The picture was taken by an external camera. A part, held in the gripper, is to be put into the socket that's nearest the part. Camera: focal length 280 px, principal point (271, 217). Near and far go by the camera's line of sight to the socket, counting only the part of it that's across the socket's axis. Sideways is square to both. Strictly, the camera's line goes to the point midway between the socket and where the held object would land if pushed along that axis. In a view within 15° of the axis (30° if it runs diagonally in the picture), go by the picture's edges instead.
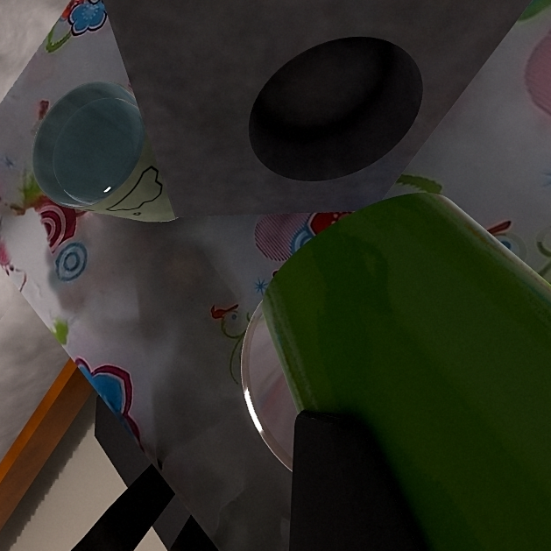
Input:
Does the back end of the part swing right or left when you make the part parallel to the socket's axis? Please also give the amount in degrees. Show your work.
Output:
Leading end at (361, 276)
30 mm back along its center line: (454, 413)
If it were straight, that would be at (405, 425)
The difference has a component of 51.1 px right
At about 5.84 px/mm, that's 51.1 / 5.84 = 8.8 mm
Its back end leans asin(8.8 / 30) = 17° that way, so its leading end points left
Answer: Left, 17°

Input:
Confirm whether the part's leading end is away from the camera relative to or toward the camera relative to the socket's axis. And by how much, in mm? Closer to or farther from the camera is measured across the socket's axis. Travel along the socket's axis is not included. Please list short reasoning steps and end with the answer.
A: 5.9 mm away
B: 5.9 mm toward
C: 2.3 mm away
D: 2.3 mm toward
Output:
Leading end at (361, 276), socket at (332, 127)
Gap along the axis ≈ 45.7 mm
Pushed straight in, it lands at (323, 144)
Its miss has a component of 13.2 px away from the camera
Scale that way ≈ 2.23 px/mm
Offset = 13.2 / 2.23 = 5.9 mm
Answer: A

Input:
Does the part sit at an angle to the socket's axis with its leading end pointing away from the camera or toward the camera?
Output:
Away

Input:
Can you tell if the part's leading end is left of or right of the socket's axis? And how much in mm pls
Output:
Left, 4.4 mm
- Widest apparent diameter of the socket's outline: 184 px
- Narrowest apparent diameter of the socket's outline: 131 px
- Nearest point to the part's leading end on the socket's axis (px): (378, 264)
